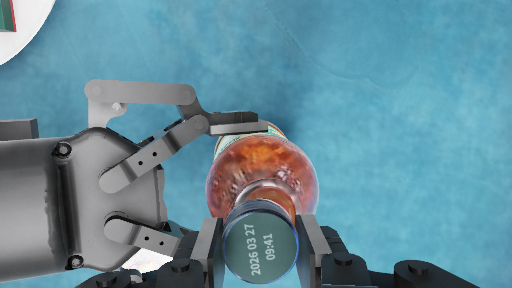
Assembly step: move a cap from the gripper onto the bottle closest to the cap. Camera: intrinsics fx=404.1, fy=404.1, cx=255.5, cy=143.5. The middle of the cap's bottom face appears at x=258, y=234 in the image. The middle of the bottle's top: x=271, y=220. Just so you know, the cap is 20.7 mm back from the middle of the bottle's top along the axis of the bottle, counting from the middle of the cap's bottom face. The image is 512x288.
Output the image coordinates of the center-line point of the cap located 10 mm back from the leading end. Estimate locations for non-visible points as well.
x=260, y=242
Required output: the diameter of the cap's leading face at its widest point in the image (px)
73 px
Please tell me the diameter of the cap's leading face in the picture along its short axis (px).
70 px
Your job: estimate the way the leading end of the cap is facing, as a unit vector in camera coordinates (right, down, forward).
[-0.04, -0.10, 0.99]
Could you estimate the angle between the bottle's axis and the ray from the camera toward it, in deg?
19 deg
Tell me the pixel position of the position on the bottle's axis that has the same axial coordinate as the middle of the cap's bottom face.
x=275, y=237
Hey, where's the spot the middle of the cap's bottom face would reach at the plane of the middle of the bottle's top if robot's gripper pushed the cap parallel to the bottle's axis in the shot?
x=256, y=217
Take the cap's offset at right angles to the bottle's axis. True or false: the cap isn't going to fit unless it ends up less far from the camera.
False
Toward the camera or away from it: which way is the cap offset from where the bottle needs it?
Toward
